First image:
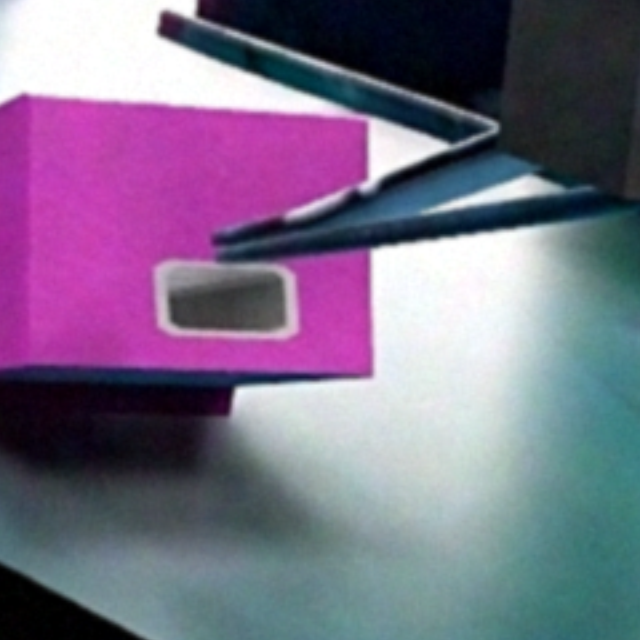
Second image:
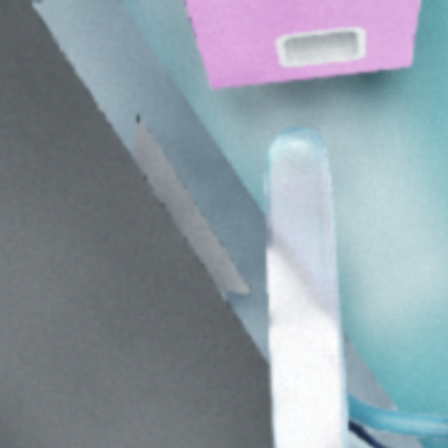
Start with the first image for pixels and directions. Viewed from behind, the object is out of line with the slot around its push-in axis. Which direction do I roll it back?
Clockwise
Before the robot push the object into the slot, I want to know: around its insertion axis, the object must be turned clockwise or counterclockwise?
Clockwise
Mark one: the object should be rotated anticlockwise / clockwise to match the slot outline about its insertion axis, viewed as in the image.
clockwise
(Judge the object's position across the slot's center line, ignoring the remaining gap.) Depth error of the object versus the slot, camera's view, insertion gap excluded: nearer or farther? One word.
nearer
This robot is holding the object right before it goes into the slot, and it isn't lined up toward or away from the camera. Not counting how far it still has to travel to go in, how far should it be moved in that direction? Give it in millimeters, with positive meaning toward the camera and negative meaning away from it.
-4.2 mm
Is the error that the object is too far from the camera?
No
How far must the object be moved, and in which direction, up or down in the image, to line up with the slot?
4.1 mm down
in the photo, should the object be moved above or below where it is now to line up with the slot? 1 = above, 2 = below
2
